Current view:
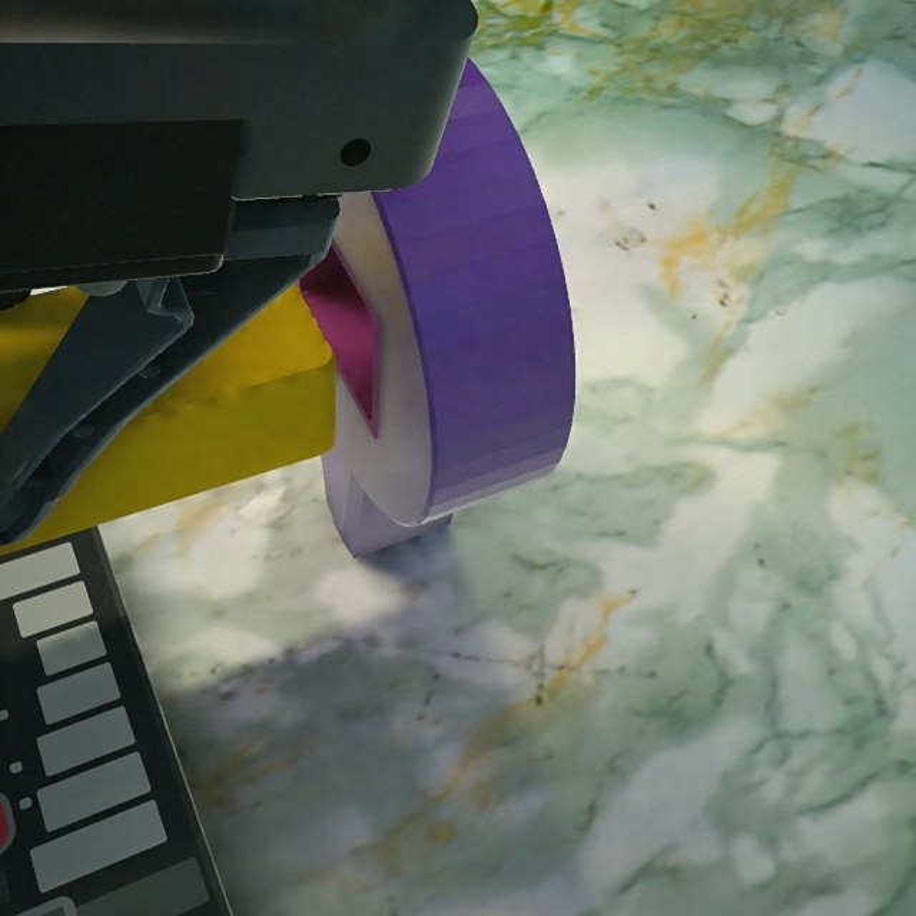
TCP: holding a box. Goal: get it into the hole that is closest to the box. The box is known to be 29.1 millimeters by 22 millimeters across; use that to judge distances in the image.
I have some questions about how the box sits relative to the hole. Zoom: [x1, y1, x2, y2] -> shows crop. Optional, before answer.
[90, 80, 570, 560]
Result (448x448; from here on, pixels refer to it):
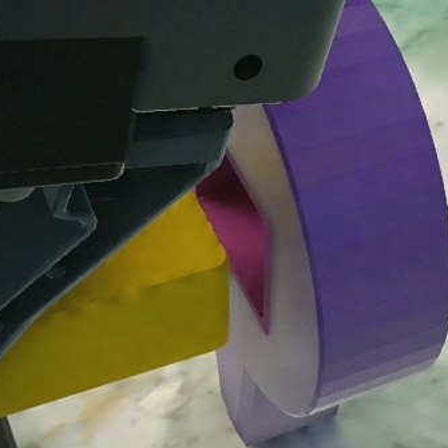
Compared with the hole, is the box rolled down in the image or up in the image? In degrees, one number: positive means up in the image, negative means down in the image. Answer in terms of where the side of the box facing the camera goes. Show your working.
Across its leading end, its midline runs from (173, 190) to (233, 306)
Matched to the hole, that would run from (172, 189) to (233, 307)
So it's rolled about 1° up in the image
Answer: +1
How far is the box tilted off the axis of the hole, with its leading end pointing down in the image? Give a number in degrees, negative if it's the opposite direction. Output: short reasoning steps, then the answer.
Leading end at (202, 246)
10 mm back along its center line: (145, 261)
If it were straight, that would be at (145, 262)
The difference has a component of 0.9 px up in the image
At about 6.04 px/mm, that's 0.9 / 6.04 = 0.1 mm
Its back end leans asin(0.1 / 10) = 1° that way, so its leading end points down in the image
Answer: +1
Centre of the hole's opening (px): (227, 209)
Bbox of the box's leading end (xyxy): [170, 143, 234, 347]
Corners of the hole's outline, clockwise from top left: (190, 94), (265, 223), (262, 322), (196, 197)
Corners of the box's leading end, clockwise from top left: (170, 143), (234, 261), (233, 347), (175, 233)
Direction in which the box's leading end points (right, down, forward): [0.90, -0.29, 0.32]
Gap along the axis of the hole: 6.1 mm
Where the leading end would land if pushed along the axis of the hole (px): (235, 236)
